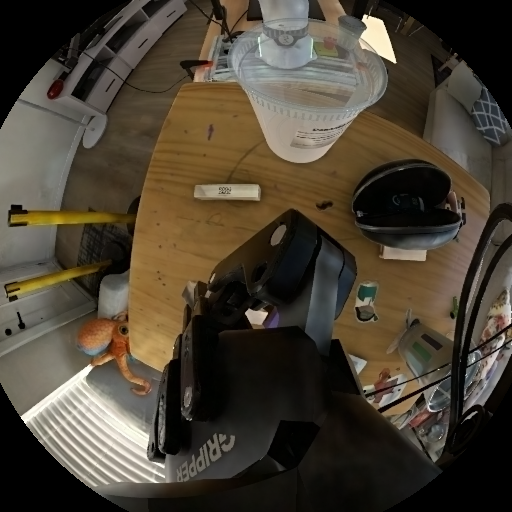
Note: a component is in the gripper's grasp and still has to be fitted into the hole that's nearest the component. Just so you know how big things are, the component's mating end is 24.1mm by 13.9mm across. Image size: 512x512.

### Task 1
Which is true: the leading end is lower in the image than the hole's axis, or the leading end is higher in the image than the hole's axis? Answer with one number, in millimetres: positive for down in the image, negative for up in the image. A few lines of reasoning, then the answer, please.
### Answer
Leading end at (257, 312), hole at (263, 306)
Gap along the axis ≈ 8.5 mm
Pushed straight in, it lands at (264, 313)
Its miss has a component of 7.7 px down in the image
Scale that way ≈ 1.0 px/mm
Offset = 7.7 / 1.0 = 7.7 mm
=> 7.7

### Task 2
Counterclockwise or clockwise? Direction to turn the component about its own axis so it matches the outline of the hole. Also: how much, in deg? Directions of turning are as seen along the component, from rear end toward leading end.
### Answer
clockwise, 7 degrees

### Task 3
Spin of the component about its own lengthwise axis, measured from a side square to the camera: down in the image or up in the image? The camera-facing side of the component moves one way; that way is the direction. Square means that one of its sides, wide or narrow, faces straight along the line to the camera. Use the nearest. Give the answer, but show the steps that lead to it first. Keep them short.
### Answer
Across its leading end, its midline runs from (253, 318) to (260, 306)
Square to the camera, that would run from (255, 319) to (258, 305)
So it's rolled about 23° down in the image
=> down

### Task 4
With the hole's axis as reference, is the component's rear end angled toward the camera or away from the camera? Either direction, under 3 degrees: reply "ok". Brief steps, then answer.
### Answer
If it were straight, the component would be seen about 54° from end-on
It's seen about 40° from end-on
Its rear end leans 54 - 40 = 14° toward the camera, so its leading end points away from the camera
=> toward

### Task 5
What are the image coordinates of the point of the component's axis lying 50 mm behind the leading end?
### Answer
(217, 303)

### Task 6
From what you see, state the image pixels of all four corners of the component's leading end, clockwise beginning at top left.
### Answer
(253, 300), (268, 312), (261, 325), (246, 312)

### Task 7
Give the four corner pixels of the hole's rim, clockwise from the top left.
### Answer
(262, 291), (274, 306), (265, 321), (254, 305)

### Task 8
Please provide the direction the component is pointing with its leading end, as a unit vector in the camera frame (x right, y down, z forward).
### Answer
[0.63, 0.35, 0.69]

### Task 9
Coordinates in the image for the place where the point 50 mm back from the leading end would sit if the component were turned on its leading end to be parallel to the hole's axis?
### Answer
(209, 301)
